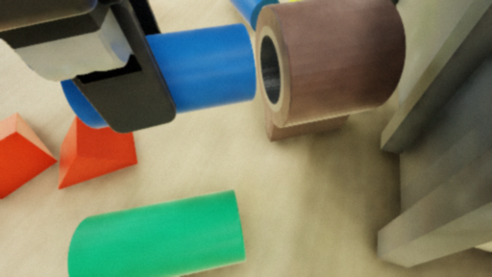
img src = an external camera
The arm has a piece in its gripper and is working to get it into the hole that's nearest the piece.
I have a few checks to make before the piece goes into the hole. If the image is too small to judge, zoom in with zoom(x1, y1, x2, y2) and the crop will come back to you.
zoom(120, 0, 340, 220)
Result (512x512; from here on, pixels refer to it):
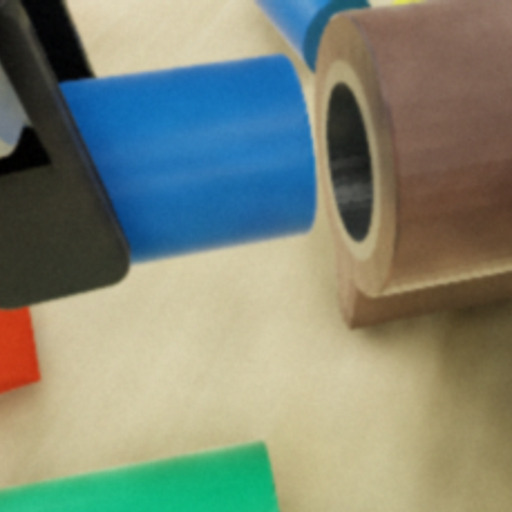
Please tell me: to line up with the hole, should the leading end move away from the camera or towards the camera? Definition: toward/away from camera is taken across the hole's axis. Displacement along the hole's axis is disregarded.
away
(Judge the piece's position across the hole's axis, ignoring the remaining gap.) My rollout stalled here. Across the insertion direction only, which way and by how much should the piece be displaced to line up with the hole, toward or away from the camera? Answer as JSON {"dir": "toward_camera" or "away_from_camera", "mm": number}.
{"dir": "away_from_camera", "mm": 15.0}
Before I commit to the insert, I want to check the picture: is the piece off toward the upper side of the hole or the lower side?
It's off toward the upper side in the picture.
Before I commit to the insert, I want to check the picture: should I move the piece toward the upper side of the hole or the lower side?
Move it toward the lower side in the picture.
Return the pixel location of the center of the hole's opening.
x=347, y=165
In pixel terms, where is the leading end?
x=296, y=148
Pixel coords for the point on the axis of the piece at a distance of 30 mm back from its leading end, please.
x=117, y=176
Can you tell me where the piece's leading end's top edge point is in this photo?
x=282, y=54
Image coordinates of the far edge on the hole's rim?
x=328, y=167
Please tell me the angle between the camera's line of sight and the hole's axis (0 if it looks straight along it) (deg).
74°
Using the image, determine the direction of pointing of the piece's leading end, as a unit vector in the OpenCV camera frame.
[0.97, -0.19, 0.13]
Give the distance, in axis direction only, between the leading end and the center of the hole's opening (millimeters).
12.7 mm
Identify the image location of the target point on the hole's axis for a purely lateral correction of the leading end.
x=286, y=175
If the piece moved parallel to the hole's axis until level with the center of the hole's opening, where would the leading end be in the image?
x=367, y=137
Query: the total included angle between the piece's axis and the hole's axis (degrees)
0°
